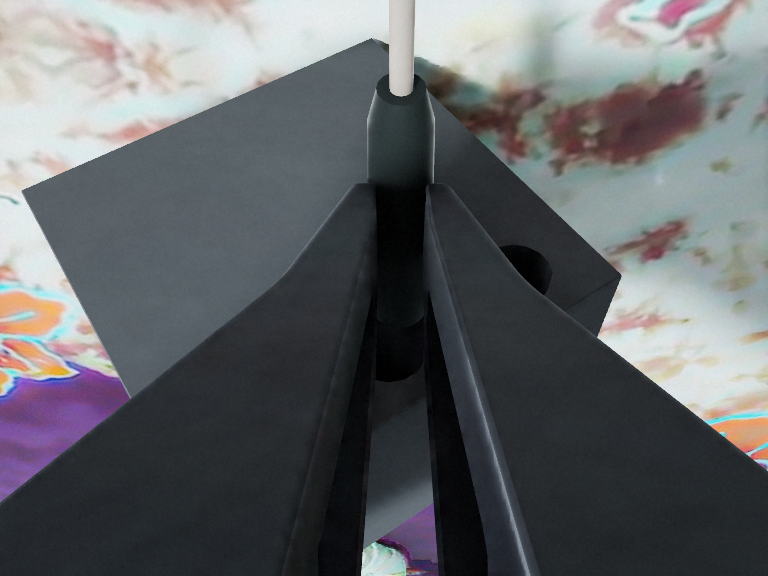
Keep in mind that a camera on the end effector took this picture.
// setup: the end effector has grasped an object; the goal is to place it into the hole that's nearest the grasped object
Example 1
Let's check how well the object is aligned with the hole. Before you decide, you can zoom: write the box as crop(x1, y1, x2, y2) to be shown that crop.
crop(270, 120, 560, 410)
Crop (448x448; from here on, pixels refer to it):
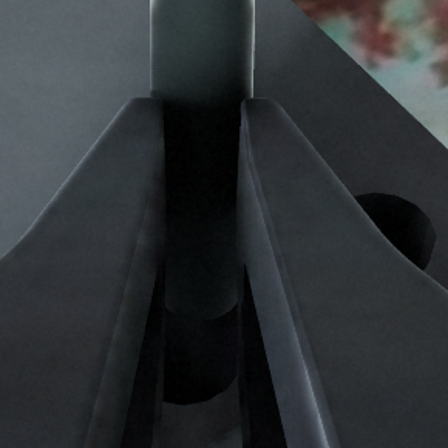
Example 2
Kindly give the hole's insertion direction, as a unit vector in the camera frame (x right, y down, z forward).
[0.02, 0.57, 0.82]
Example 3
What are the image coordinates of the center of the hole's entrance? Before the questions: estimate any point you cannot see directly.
[183, 352]
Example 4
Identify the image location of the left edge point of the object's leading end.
[160, 293]
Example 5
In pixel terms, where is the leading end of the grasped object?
[199, 293]
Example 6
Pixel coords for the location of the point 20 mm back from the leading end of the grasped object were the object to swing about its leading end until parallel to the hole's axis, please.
[198, 180]
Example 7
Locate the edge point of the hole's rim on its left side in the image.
[123, 353]
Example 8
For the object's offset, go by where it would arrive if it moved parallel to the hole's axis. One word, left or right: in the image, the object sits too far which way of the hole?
right
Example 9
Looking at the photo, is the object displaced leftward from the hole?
No
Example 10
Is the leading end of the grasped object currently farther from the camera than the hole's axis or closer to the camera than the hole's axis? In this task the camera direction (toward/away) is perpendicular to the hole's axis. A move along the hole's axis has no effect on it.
farther
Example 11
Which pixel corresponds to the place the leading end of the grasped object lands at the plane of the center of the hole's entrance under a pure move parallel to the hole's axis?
[199, 304]
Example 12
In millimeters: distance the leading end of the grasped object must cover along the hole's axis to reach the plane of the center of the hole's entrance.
2.2 mm
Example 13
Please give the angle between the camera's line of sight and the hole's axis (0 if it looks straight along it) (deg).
30
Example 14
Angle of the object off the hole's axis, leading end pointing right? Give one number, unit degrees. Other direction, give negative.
0
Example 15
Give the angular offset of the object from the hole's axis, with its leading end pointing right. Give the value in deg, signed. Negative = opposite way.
0
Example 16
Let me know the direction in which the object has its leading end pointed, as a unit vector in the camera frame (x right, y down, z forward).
[0.01, 0.56, 0.83]
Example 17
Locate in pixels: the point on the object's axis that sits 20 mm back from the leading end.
[200, 183]
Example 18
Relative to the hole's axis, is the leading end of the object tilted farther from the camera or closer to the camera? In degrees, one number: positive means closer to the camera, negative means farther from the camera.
-1
